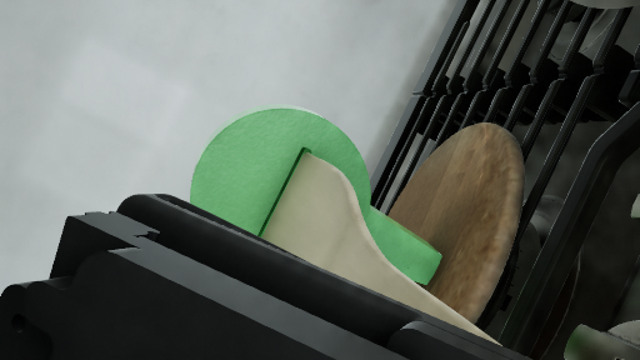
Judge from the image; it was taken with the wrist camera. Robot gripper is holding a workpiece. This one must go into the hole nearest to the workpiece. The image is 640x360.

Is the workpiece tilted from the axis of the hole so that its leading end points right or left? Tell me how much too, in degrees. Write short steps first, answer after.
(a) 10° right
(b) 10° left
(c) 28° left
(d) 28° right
Leading end at (282, 200)
50 mm back along its center line: (308, 224)
If it were straight, that would be at (291, 222)
The difference has a component of 17.1 px right
At about 2.06 px/mm, that's 17.1 / 2.06 = 8.3 mm
Its rear end leans asin(8.3 / 50) = 10° that way, so its leading end points left
Answer: b

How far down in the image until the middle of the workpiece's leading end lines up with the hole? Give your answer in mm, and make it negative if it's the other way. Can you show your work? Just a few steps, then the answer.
Leading end at (282, 200), hole at (282, 199)
Gap along the axis ≈ 4.3 mm
Pushed straight in, it lands at (281, 198)
Its miss has a component of 0.5 px up in the image
Scale that way ≈ 1.77 px/mm
Offset = 0.5 / 1.77 = 0.3 mm
Answer: 0.3

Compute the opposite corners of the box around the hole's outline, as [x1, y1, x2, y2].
[251, 145, 313, 251]

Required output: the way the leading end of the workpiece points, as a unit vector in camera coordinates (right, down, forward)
[-0.31, -0.21, 0.93]
